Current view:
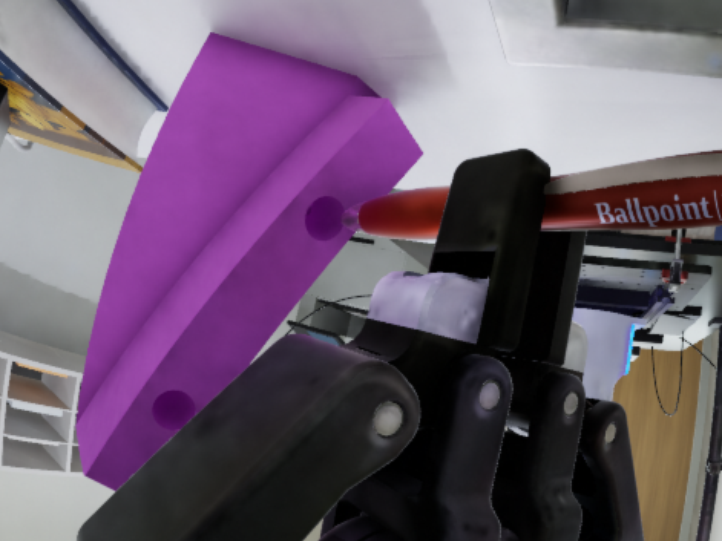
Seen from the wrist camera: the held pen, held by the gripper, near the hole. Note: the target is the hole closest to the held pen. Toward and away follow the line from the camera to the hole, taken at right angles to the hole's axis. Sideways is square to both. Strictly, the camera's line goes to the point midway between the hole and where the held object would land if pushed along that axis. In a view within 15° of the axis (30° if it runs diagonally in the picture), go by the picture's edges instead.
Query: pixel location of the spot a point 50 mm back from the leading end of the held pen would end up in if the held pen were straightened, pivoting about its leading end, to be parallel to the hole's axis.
[451, 267]
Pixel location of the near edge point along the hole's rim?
[307, 209]
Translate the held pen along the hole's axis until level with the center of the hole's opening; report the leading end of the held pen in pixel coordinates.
[342, 218]
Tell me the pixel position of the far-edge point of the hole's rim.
[342, 227]
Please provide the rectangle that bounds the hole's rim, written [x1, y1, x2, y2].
[305, 196, 344, 240]
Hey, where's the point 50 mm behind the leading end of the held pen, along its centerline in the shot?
[457, 212]
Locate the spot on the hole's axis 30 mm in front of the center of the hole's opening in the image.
[378, 245]
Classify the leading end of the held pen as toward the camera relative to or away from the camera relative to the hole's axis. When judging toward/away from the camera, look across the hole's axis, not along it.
away
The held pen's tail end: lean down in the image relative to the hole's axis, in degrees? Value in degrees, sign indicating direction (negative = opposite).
-14
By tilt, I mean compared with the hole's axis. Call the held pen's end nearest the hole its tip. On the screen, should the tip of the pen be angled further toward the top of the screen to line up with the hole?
Yes
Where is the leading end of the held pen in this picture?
[345, 219]
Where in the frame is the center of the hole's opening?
[325, 218]
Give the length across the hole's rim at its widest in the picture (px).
46 px
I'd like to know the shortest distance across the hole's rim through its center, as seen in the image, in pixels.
38 px
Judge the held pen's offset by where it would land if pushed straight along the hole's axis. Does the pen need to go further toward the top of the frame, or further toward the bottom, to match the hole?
Further toward the bottom
